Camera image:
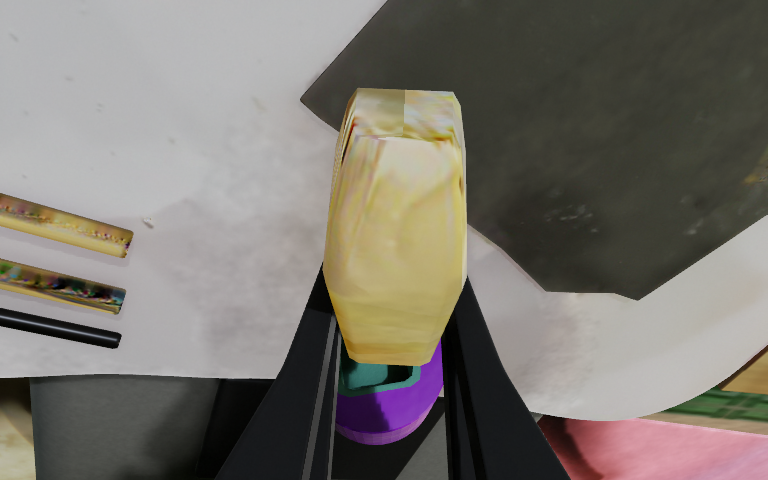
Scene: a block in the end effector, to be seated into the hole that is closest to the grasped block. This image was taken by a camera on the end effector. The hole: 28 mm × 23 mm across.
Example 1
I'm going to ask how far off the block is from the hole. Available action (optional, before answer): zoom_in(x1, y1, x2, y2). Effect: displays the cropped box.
zoom_in(200, 140, 540, 480)
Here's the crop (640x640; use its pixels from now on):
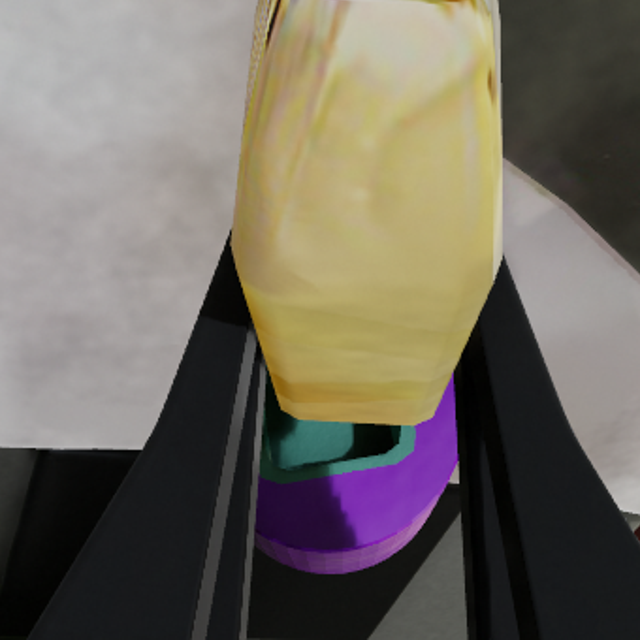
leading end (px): (359, 358)
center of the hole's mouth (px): (328, 406)
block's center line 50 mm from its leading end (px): (364, 261)
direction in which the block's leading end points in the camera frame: [0.00, 0.40, 0.92]
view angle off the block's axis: 14 degrees
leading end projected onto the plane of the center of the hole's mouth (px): (355, 414)
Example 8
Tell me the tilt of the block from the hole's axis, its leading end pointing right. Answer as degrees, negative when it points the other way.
0
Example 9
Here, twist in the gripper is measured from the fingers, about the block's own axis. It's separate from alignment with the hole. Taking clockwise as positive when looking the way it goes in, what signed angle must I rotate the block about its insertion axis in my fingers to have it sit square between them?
-2°
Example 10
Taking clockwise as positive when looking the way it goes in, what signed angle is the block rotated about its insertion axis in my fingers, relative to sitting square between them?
2°
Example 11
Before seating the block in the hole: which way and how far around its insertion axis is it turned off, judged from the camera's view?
clockwise 13°
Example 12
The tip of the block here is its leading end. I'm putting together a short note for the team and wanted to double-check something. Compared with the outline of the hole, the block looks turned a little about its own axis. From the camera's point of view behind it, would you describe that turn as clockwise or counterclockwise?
Clockwise
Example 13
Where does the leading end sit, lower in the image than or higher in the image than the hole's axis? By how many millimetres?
lower, 1.5 mm
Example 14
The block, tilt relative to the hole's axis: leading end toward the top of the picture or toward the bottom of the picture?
up
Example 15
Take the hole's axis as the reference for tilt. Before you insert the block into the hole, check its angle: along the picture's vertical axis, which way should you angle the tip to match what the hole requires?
Down
